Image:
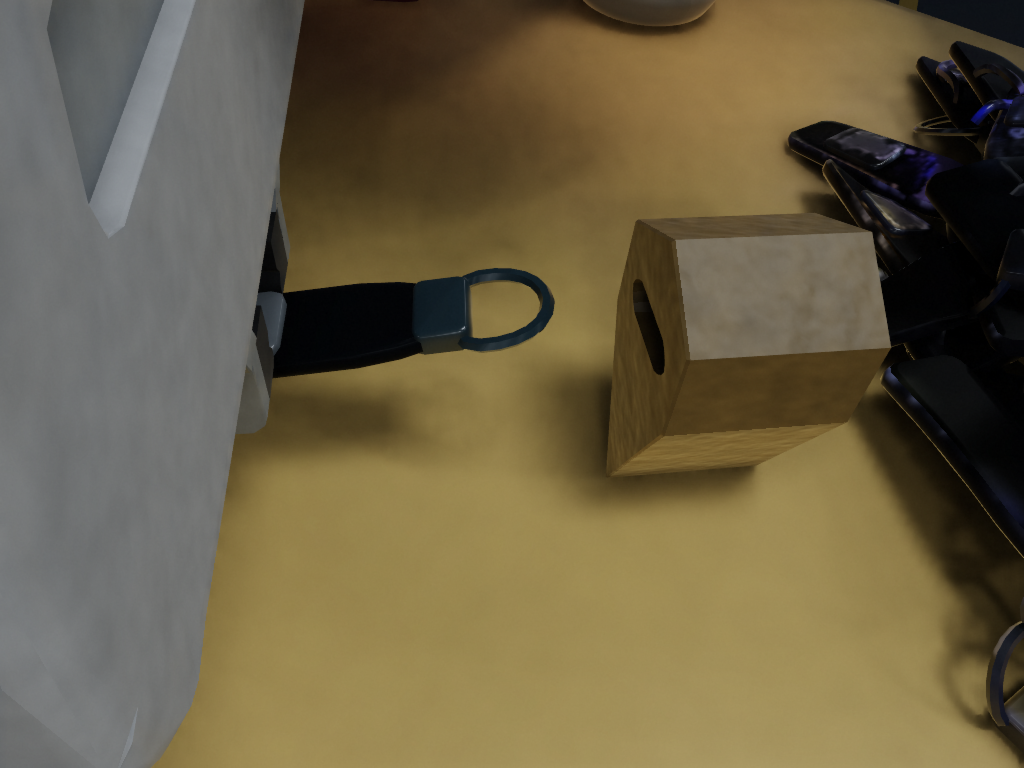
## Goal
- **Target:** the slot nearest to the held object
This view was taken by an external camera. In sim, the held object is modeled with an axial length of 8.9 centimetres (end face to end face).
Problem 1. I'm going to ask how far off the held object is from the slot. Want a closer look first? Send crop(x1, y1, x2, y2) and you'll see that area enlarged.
crop(200, 0, 740, 540)
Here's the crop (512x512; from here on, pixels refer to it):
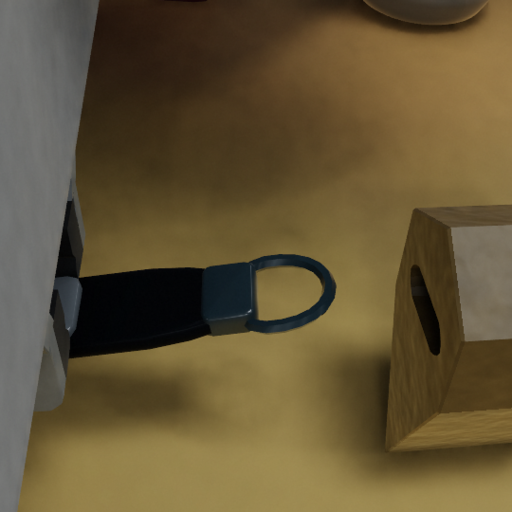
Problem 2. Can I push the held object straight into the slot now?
No. Swing the held object's rear end 4° up in the image and 13° closer to the camera, pivoting on its leading end. Shift the held object 5 mm down in the image and 4 mm closer to the camera. Then push it straight in.
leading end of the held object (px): [336, 285]
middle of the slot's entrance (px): [424, 308]
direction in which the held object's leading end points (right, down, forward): [0.99, -0.11, -0.07]
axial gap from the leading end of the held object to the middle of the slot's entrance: 16 mm
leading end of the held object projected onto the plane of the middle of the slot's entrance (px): [416, 281]
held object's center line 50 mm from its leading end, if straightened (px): [76, 298]
